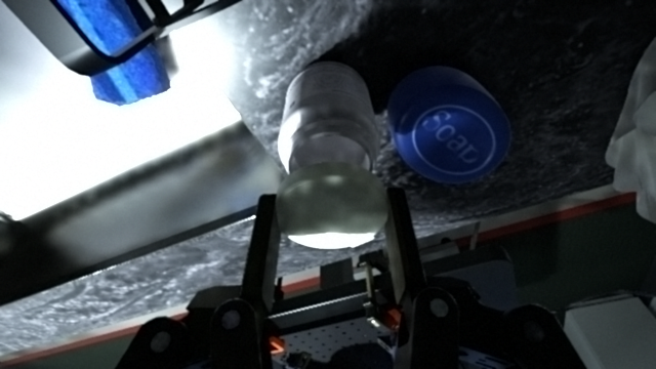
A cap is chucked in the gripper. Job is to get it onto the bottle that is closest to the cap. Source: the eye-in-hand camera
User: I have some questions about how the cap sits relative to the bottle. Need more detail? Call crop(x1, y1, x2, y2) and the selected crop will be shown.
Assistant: crop(250, 100, 420, 270)
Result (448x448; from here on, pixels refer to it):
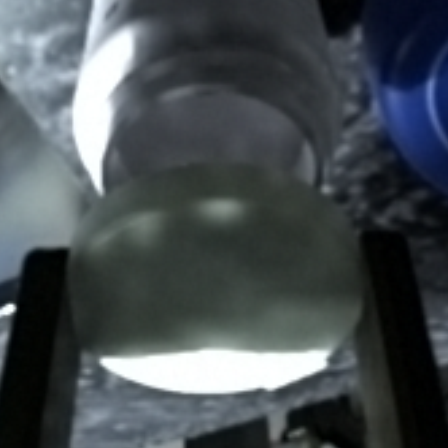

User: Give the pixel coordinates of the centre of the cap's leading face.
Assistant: [213, 269]

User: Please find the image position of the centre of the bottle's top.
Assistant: [212, 180]

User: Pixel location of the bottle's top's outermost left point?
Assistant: [99, 184]

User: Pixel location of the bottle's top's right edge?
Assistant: [325, 177]

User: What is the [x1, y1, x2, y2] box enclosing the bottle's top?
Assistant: [98, 83, 325, 261]

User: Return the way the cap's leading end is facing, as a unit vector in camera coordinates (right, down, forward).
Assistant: [-0.03, -0.72, 0.69]

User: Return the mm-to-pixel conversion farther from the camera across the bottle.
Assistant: 4.7

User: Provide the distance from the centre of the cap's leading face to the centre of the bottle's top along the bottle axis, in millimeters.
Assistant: 19

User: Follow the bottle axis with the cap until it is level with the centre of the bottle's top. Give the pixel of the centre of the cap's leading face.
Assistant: [210, 188]

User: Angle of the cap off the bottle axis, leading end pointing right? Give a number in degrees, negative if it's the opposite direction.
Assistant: -1

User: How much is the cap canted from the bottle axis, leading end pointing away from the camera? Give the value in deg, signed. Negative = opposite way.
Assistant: -4

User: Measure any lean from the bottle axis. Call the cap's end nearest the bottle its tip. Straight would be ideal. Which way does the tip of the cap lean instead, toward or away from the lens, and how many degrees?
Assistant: Toward the lens, 4°
